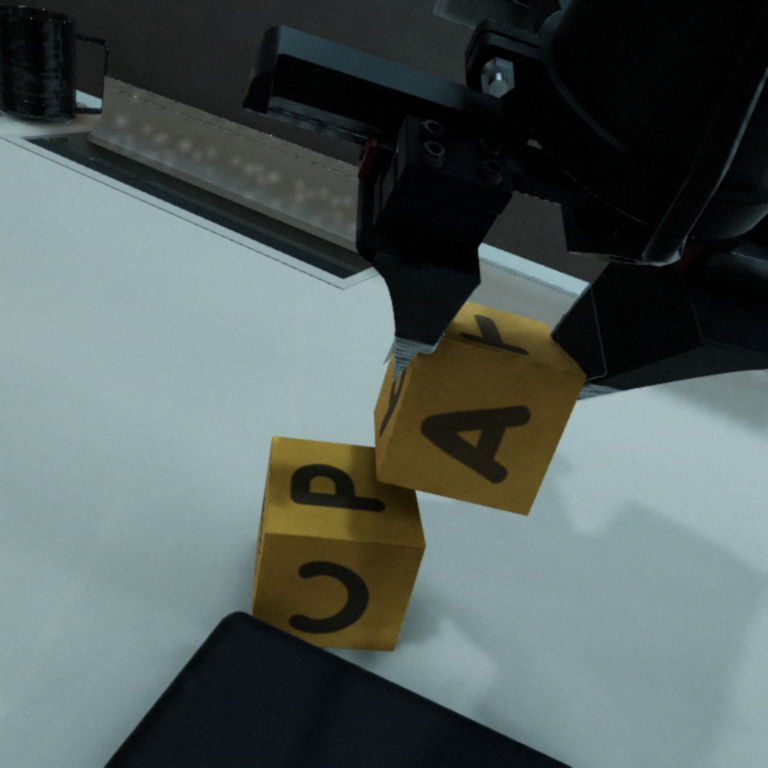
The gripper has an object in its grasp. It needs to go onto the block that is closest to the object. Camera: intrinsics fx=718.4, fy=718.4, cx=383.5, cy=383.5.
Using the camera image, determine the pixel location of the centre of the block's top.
(344, 486)

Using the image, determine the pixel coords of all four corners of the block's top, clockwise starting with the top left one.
(271, 434), (408, 449), (427, 546), (264, 532)

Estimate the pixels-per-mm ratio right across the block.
3.0

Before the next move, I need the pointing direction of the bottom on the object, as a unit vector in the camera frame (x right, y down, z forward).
[-0.27, 0.89, 0.37]

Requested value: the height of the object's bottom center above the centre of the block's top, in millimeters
9.8 mm

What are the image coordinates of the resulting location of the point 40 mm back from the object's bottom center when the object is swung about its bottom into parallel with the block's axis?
(474, 358)

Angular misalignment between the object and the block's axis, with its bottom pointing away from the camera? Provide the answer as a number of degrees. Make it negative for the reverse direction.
-8.2

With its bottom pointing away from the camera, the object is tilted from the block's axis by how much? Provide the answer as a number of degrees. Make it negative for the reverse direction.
-8.2

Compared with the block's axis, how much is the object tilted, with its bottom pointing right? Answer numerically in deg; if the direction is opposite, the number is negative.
-3.5

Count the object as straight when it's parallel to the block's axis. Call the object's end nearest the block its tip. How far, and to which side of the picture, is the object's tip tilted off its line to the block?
3.5° to the left

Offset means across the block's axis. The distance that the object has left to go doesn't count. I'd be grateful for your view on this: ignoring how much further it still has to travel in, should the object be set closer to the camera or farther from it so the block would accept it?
closer

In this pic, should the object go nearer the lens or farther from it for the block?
Nearer

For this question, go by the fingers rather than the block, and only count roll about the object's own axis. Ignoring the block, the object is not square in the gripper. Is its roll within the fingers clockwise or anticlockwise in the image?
Clockwise

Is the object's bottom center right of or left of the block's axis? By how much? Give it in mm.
right, 30.4 mm

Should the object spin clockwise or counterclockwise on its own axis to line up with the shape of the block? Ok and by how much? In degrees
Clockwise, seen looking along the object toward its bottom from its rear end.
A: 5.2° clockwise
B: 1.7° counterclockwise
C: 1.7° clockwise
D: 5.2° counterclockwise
D

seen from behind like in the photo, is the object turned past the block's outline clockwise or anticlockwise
clockwise
